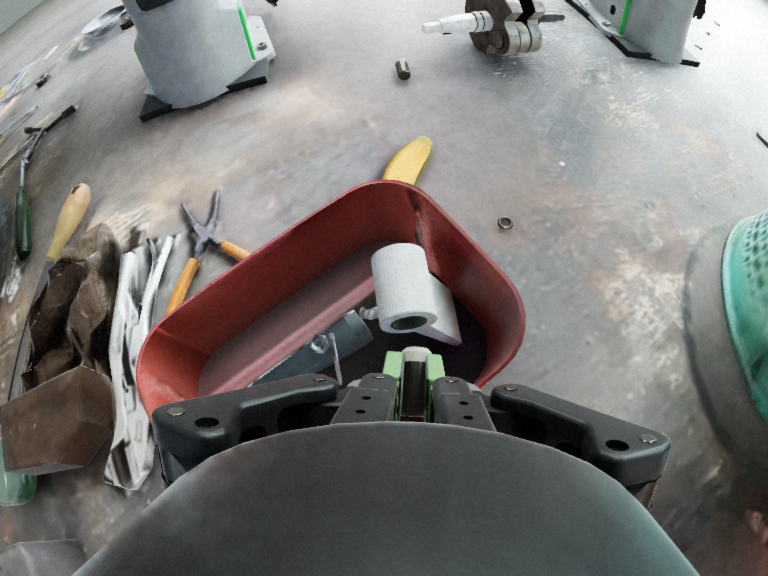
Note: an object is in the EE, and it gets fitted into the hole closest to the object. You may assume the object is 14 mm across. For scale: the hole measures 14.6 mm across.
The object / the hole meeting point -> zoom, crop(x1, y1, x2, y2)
crop(350, 270, 500, 420)
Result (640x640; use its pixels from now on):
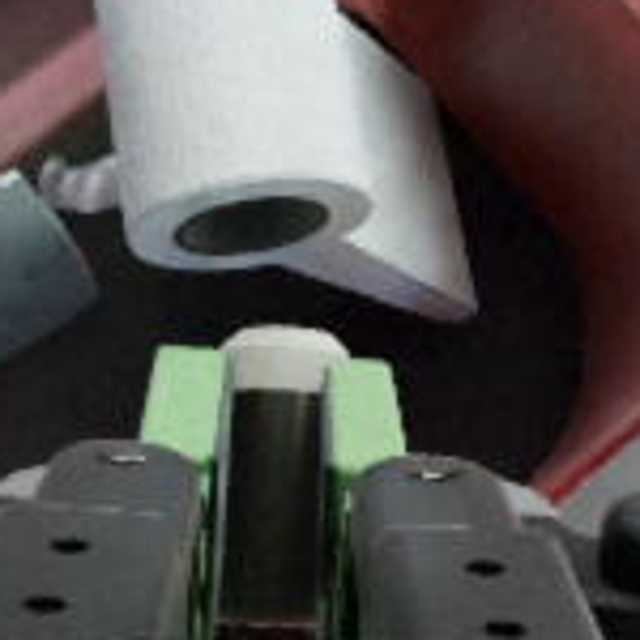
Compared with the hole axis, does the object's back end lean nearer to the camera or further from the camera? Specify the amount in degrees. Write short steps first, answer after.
If it were straight, the object would be seen about 74° from end-on
It's seen about 79° from end-on
Its back end leans 79 - 74 = 5° further from the camera, so its leading end points nearer to the camera
=> Further, 5°
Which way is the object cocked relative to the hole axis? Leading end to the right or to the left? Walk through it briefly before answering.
Leading end at (285, 336)
20 mm back along its center line: (274, 529)
If it were straight, that would be at (316, 525)
The difference has a component of 42.2 px to the left
At about 10.02 px/mm, that's 42.2 / 10.02 = 4.2 mm
Its back end leans asin(4.2 / 20) = 12° that way, so its leading end points to the right
=> Right
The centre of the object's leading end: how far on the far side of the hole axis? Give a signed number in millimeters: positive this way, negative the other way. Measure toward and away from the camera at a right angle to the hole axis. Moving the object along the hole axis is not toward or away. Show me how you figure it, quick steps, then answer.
Leading end at (285, 336), hole at (251, 227)
Gap along the axis ≈ 13.1 mm
Pushed straight in, it lands at (266, 218)
Its miss has a component of 5.8 px nearer to the camera
Scale that way ≈ 3.22 px/mm
Offset = 5.8 / 3.22 = 1.8 mm
=> -1.8
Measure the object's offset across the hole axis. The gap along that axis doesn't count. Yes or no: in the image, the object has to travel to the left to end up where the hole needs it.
Yes
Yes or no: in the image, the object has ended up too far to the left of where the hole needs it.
No
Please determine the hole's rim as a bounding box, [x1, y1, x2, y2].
[183, 200, 319, 251]
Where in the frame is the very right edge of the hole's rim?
(319, 215)
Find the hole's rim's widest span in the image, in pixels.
138 px
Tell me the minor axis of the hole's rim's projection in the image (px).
47 px
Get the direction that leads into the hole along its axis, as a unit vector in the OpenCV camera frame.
[-0.13, -0.89, 0.43]
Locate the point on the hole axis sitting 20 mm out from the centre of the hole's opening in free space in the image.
(280, 407)
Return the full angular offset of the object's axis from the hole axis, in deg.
13°
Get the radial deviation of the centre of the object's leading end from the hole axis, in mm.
2.5 mm
